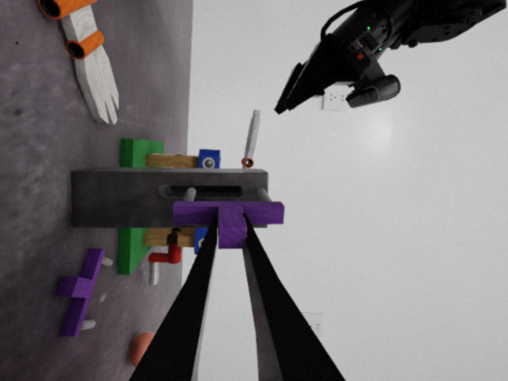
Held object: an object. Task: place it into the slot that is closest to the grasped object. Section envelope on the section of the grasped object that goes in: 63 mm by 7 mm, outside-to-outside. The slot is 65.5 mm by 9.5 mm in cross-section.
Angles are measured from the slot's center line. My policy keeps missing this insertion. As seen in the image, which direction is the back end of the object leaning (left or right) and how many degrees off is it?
Right, 3 degrees

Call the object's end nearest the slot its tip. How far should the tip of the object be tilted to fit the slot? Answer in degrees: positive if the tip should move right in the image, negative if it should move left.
+3°

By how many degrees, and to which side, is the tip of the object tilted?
3° to the left

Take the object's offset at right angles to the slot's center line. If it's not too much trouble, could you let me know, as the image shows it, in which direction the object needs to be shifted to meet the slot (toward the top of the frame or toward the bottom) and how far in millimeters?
Toward the bottom of the frame, 2.1 mm

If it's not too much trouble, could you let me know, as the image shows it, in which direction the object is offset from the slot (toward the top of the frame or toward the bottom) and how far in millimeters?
Toward the top of the frame, 2.1 mm

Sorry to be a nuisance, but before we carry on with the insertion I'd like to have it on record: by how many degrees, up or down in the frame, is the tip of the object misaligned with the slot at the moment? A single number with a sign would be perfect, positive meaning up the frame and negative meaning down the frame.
+8°

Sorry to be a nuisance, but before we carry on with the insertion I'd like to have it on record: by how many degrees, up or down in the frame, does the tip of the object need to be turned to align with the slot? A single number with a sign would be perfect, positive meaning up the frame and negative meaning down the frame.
-8°

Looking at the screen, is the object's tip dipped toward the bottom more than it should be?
No

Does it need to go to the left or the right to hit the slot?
left

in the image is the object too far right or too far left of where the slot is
too far right
